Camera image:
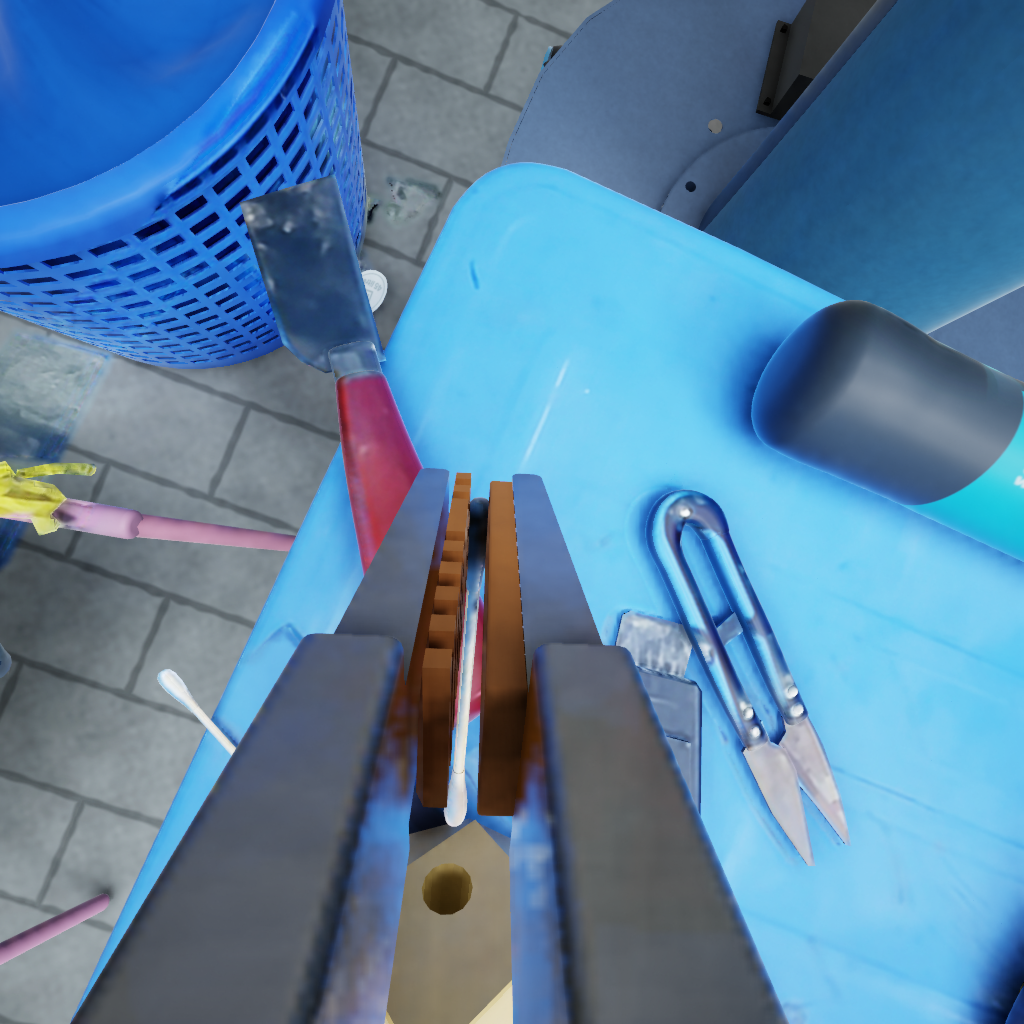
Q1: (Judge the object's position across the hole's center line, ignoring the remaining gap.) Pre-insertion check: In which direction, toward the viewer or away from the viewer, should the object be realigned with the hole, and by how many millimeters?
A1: Toward the viewer, 2 mm
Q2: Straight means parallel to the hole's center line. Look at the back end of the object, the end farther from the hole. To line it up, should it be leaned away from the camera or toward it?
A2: Away
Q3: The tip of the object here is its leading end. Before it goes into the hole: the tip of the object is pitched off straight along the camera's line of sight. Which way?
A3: Away from the lens
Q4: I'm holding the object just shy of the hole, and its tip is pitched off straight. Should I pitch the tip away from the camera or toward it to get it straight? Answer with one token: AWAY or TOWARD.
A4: TOWARD
